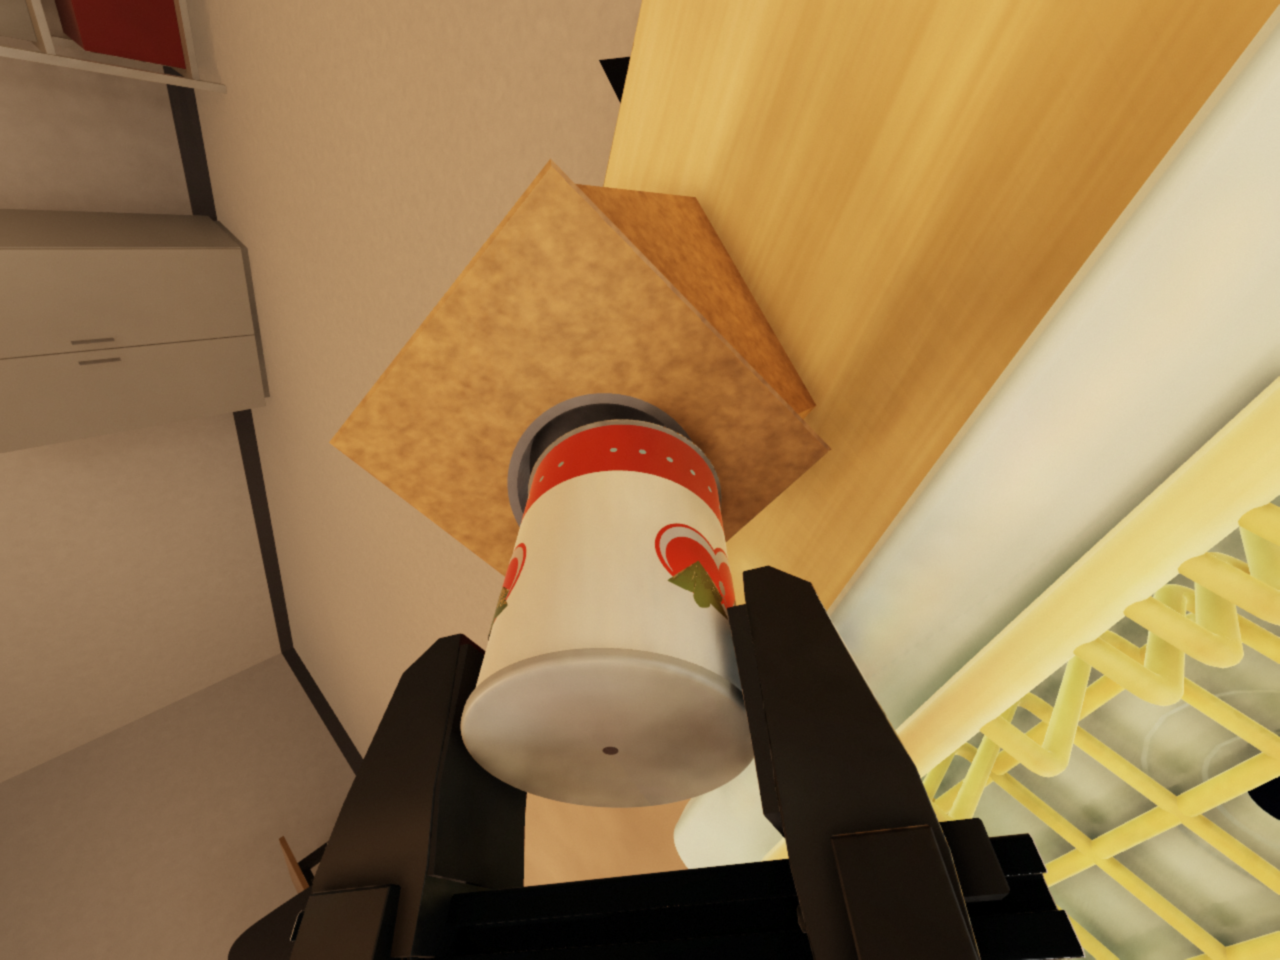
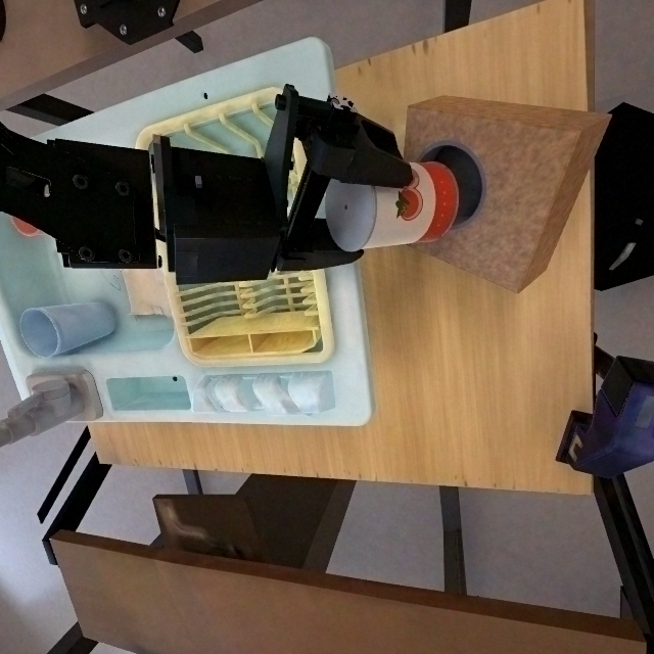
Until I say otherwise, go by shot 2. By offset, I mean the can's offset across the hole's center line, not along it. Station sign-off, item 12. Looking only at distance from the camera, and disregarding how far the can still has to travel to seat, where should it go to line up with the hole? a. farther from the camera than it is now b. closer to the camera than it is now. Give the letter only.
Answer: b
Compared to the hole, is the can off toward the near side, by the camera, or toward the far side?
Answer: Toward the far side, 4.9 mm.
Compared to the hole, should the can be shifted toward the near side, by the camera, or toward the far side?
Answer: Toward the near side, 4.9 mm.
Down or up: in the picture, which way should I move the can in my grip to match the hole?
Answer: up
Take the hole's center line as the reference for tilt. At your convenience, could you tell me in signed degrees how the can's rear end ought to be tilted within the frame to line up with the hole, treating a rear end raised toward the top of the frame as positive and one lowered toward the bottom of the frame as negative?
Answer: -17.0°
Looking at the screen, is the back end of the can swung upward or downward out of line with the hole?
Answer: upward
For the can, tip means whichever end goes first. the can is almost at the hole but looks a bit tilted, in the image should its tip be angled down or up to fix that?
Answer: its tip should be angled up.
